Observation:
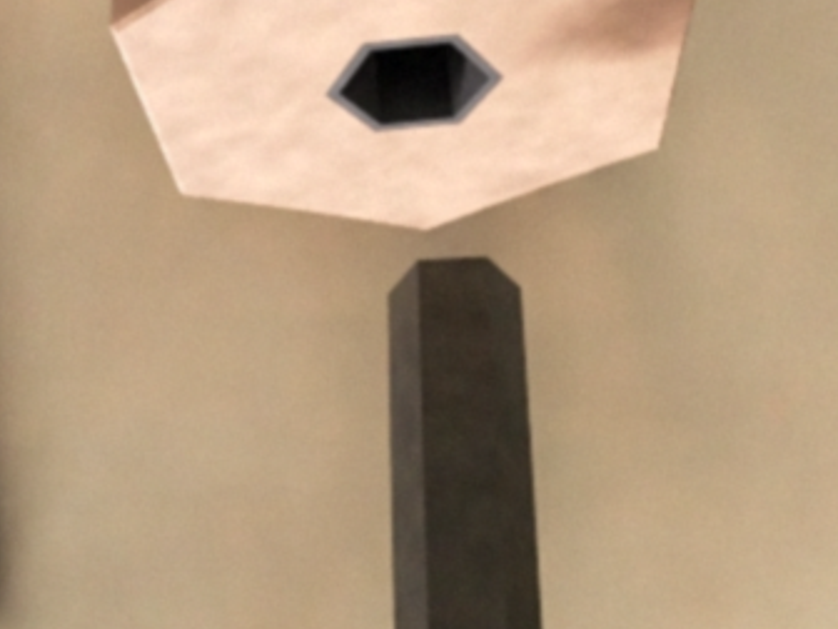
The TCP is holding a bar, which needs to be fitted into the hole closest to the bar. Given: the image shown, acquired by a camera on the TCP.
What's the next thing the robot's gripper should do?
Swing the bar's tail end 3.3 degrees to the right and 6.9 degrees further from the camera, pivoting on its leading end. Shift the bar 1.4 mm to the left and 4.8 mm nearer to the camera. Then push it straight in.

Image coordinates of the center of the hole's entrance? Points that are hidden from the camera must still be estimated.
(414, 85)

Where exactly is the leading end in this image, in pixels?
(454, 290)

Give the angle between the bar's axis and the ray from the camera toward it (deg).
55.9

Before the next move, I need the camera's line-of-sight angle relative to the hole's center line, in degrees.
53.3

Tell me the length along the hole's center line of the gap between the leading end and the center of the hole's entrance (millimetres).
16.8

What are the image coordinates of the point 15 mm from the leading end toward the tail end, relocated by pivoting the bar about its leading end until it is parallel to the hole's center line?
(474, 469)

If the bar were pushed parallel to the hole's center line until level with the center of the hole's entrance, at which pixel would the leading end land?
(435, 116)
